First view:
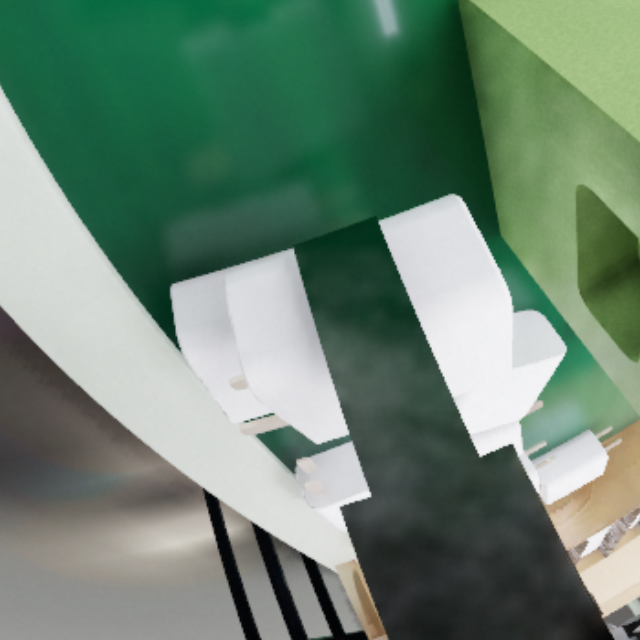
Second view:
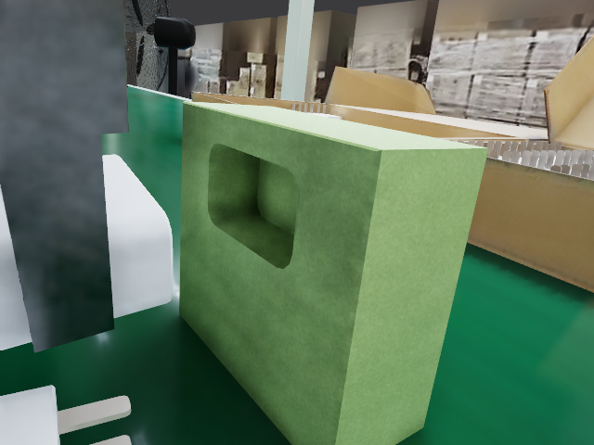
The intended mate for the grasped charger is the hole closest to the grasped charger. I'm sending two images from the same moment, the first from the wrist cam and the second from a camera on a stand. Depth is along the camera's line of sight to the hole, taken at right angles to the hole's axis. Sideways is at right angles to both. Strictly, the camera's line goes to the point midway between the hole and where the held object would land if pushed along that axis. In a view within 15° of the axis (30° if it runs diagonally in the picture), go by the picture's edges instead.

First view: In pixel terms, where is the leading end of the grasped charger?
(487, 292)

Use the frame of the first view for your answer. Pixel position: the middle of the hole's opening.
(610, 281)

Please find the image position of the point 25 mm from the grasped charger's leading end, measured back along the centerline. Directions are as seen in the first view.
(380, 333)

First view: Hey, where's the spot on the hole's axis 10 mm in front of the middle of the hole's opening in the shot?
(575, 302)

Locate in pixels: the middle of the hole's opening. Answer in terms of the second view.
(245, 200)

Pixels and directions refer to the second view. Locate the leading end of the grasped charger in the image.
(142, 222)

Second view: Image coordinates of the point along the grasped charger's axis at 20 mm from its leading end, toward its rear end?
(67, 236)

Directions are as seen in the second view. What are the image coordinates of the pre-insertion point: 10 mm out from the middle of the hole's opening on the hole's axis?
(216, 203)

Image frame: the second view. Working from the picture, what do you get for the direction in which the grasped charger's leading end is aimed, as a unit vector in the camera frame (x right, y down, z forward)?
[0.82, -0.18, 0.55]

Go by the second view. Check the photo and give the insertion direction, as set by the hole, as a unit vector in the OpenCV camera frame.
[0.80, -0.11, 0.59]

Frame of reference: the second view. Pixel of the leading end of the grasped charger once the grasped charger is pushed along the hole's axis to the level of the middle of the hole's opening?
(227, 213)

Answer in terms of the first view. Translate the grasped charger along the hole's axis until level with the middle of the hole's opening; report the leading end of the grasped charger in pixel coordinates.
(593, 234)

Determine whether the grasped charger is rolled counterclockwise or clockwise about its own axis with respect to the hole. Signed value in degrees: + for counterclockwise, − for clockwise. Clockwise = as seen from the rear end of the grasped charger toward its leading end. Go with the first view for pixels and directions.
-9.2

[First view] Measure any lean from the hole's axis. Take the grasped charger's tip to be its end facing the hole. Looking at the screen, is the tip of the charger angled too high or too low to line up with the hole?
Too low

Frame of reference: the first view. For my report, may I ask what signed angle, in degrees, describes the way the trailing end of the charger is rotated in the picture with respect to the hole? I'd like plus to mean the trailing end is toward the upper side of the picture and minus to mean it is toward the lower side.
+4.7°

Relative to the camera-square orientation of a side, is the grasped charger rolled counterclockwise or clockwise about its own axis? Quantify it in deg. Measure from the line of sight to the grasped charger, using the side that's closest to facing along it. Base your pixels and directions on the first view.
23.8° counterclockwise

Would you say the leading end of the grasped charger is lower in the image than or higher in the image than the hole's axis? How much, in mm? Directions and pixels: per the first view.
11.8 mm higher

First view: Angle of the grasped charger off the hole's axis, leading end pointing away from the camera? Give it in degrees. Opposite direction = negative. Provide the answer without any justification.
-1.2

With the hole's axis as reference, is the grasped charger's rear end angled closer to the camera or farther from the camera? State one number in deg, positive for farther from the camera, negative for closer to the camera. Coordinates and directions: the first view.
1.2

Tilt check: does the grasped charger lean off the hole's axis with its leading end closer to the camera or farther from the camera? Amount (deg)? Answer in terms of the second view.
2.8° closer
